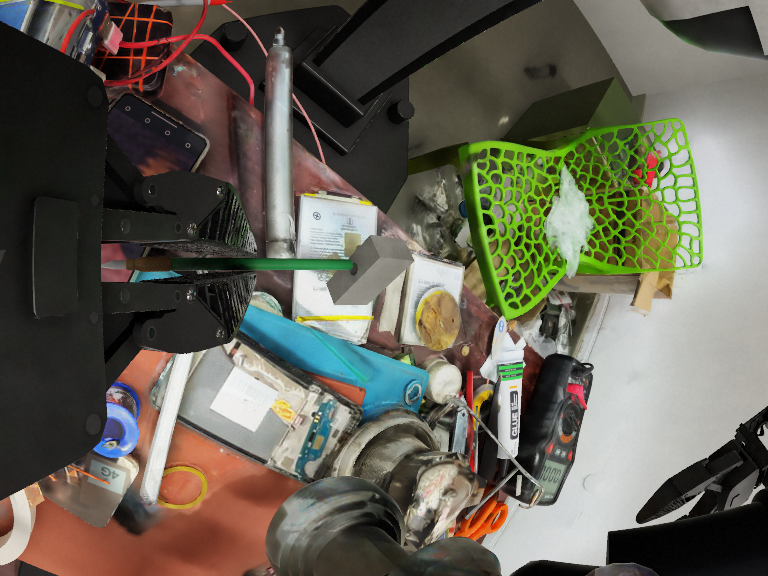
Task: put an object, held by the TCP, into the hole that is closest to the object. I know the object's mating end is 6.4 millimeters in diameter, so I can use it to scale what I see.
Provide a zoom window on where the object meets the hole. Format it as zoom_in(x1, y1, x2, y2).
zoom_in(290, 220, 390, 320)
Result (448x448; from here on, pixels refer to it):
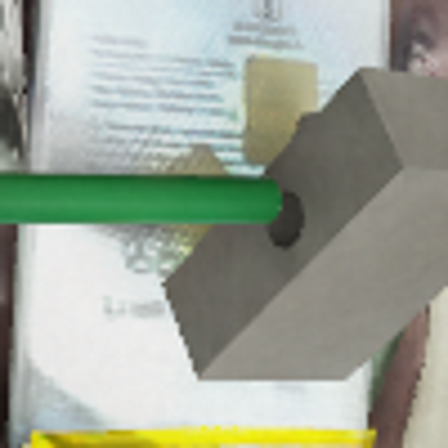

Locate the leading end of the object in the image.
x=268, y=200

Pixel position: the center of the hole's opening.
x=284, y=219

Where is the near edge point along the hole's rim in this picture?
x=304, y=221

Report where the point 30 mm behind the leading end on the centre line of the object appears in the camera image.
x=85, y=199

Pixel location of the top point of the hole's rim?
x=287, y=190

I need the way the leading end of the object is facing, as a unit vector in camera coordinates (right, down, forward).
[0.71, -0.03, 0.70]

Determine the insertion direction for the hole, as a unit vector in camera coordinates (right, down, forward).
[0.71, 0.03, 0.70]

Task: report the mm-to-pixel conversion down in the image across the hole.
7.2

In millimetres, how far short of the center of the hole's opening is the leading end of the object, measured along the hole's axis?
4.4 mm

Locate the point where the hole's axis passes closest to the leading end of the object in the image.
x=260, y=217

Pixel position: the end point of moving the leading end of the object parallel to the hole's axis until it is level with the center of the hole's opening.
x=293, y=202

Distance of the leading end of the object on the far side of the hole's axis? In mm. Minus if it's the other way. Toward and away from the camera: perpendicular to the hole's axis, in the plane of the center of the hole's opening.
-1.5

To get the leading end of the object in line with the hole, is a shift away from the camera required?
Yes

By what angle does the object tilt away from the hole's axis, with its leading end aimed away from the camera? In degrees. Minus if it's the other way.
0

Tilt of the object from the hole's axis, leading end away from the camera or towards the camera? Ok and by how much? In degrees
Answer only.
0°

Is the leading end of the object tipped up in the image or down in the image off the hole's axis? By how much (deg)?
Up, 3°

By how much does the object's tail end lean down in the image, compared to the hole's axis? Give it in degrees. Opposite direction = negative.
3

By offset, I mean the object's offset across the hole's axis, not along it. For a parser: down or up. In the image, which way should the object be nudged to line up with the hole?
down

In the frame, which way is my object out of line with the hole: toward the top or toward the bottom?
top
